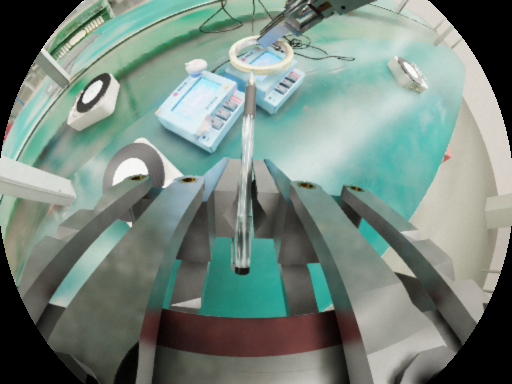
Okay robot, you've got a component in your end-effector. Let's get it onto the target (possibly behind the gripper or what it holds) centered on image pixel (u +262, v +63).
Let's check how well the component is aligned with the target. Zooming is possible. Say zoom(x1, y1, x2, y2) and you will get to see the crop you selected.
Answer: zoom(200, 0, 340, 140)
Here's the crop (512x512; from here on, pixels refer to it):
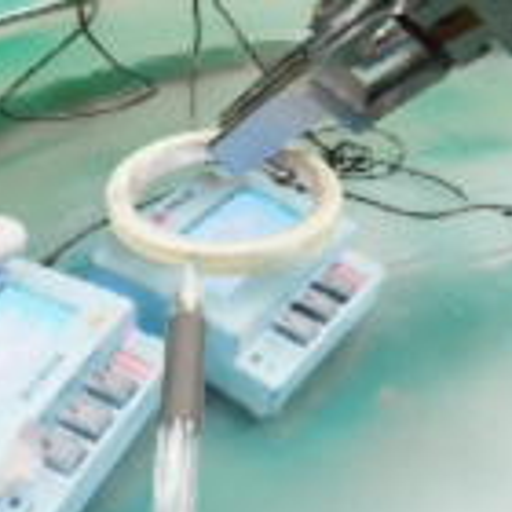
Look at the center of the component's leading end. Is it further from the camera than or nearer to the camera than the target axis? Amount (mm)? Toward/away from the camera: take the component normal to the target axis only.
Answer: Can't tell exactly from this view: probably between 2 mm nearer and 9 mm further. A closer look or another angle would help.
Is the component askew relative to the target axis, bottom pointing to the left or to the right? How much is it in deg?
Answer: right, 7 degrees
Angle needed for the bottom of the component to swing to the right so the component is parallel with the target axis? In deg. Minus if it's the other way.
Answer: -7
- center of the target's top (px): (229, 233)
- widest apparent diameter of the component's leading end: 228 px
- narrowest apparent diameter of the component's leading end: 128 px
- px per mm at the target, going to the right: 2.3
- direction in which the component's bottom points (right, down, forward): [0.04, 0.15, 0.99]
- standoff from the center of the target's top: 14 mm
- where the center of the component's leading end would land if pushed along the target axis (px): (220, 229)
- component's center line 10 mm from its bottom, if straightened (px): (226, 187)
